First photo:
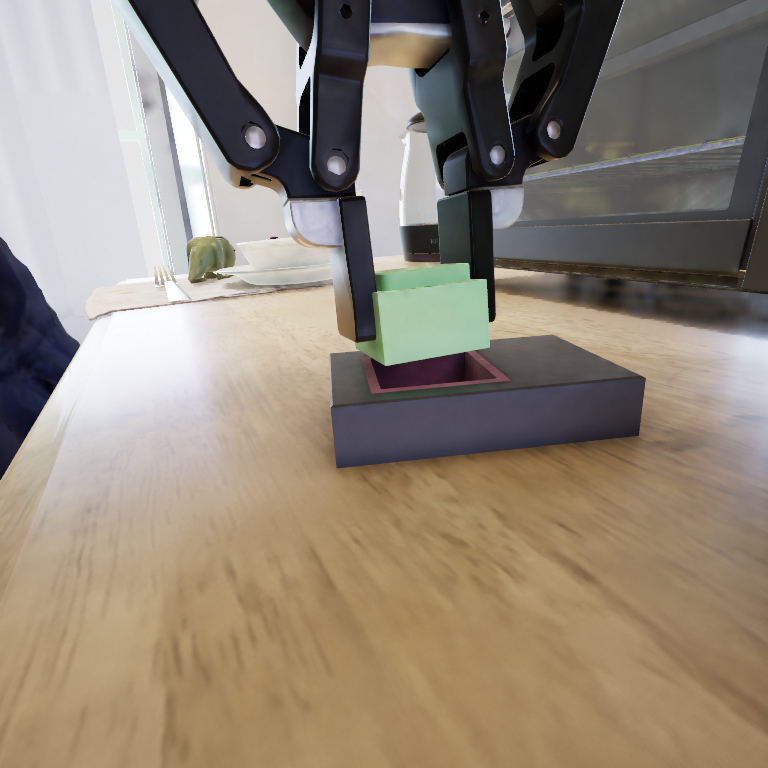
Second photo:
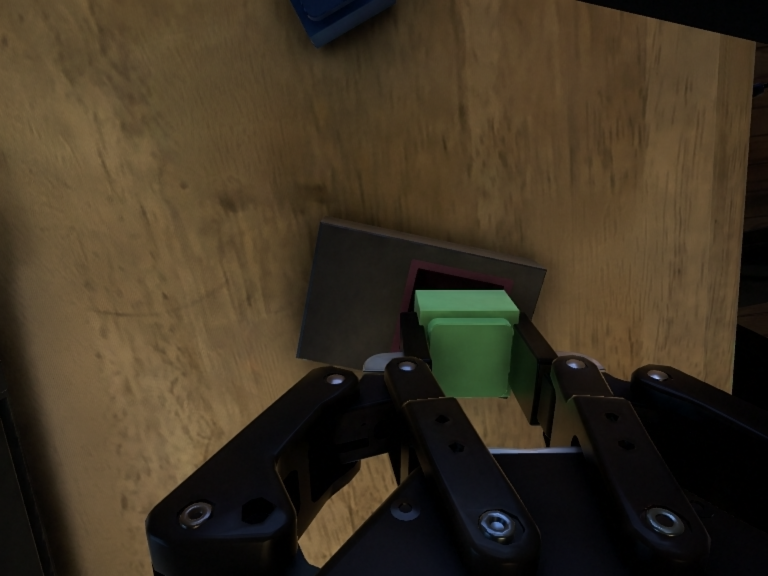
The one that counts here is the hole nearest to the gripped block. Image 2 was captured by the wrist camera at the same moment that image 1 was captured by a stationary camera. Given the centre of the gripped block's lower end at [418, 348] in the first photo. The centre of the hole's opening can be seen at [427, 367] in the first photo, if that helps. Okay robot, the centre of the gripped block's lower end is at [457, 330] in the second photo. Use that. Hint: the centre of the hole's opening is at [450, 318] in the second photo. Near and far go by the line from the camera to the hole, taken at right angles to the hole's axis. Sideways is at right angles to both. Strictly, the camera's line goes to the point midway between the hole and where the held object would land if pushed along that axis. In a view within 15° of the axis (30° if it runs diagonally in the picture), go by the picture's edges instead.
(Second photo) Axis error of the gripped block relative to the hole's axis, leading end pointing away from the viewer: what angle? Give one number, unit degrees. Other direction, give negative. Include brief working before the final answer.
If it were straight, the gripped block would be seen about 22° from end-on
It's seen about 26° from end-on
Its tail end leans 26 - 22 = 4° away from the viewer, so its leading end points toward the viewer
Answer: -4
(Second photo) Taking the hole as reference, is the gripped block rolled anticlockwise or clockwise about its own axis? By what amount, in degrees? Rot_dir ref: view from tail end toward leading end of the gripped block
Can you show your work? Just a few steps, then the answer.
Across its leading end, its midline runs from [413, 330] to [500, 330]
Matched to the hole, that would run from [414, 322] to [498, 338]
So it's rolled about 11° anticlockwise
Answer: Anticlockwise, 11 deg
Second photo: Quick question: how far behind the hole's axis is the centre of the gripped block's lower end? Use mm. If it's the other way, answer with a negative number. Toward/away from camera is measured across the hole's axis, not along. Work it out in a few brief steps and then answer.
The second photo: leading end at [457, 330], hole at [450, 318]
The first photo: leading end at [418, 348], hole at [427, 367]
Let g be the gap along the axis, d the offset away from the second photo's camera, and s the offset to the right in the second photo
s ≈ 0.5 mm
In the second photo it looks 5.0 mm out along the axis: 0.35 g + 0.94 d = 5.0
In the first photo it looks 5.9 mm out along the axis: 0.96 g + 0.2 d - 0.21 s = 5.9
Solving: g = 5.6 mm, d = 3.2 mm
Answer: 3.2
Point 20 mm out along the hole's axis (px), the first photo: [425, 301]
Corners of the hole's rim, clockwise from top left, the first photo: [369, 358], [464, 350], [497, 378], [380, 389]
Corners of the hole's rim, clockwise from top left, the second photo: [417, 267], [504, 285], [481, 365], [398, 349]
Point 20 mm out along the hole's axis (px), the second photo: [458, 337]
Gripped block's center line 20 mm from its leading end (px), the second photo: [467, 356]
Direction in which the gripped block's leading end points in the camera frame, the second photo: [-0.03, -0.33, 0.94]
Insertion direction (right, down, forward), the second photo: [0.00, -0.27, 0.96]
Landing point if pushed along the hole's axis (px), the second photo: [454, 325]
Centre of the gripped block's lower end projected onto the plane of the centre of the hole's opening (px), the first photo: [418, 365]
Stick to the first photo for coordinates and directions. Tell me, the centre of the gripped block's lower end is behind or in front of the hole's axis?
Behind
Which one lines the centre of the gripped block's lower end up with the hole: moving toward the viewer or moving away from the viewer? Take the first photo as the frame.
Toward
